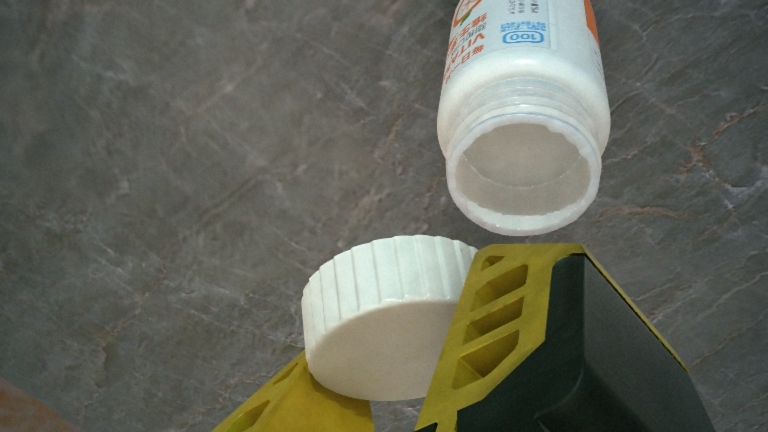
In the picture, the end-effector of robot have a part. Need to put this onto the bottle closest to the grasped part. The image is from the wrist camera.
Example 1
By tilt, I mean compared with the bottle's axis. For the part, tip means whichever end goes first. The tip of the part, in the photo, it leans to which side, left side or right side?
left
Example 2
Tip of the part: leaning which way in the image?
Left
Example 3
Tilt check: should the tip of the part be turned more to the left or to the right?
right
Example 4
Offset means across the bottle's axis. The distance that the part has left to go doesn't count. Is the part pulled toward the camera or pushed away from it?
pushed
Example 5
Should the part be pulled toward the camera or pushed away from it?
pulled
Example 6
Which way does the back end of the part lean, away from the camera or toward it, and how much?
Away from the camera, 11.8 degrees.
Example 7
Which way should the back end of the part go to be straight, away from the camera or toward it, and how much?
Toward the camera, 11.8 degrees.
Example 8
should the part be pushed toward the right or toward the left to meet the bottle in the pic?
toward the right
